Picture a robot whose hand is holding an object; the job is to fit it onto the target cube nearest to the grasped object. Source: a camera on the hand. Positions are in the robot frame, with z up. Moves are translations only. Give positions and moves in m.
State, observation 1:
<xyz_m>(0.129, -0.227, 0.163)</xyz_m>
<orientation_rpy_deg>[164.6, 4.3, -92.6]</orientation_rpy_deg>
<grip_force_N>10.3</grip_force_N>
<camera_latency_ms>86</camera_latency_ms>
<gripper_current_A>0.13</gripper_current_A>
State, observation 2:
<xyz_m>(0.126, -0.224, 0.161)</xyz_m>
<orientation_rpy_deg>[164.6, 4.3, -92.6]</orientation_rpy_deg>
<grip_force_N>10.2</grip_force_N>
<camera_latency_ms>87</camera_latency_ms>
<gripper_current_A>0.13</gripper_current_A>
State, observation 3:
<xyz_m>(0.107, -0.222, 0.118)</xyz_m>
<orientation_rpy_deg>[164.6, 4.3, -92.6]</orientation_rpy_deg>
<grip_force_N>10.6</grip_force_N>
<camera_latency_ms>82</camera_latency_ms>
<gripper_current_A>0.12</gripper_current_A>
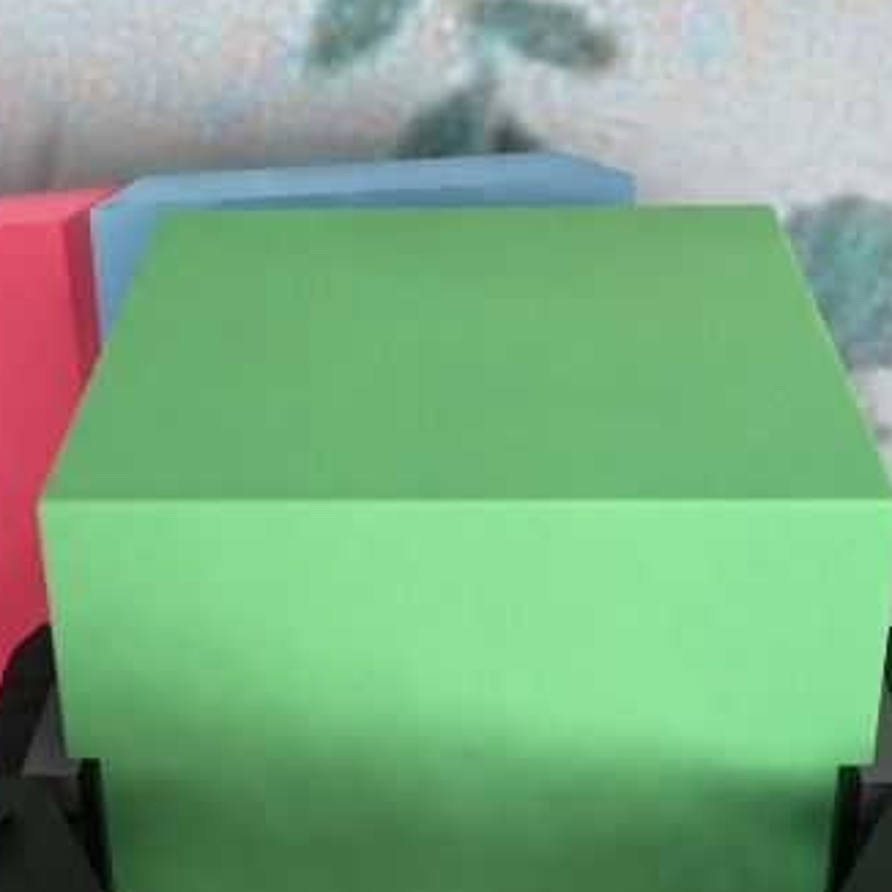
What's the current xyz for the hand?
(0.107, -0.222, 0.118)
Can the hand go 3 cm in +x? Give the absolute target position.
(0.137, -0.222, 0.118)
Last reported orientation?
[164.6, 4.3, -92.6]
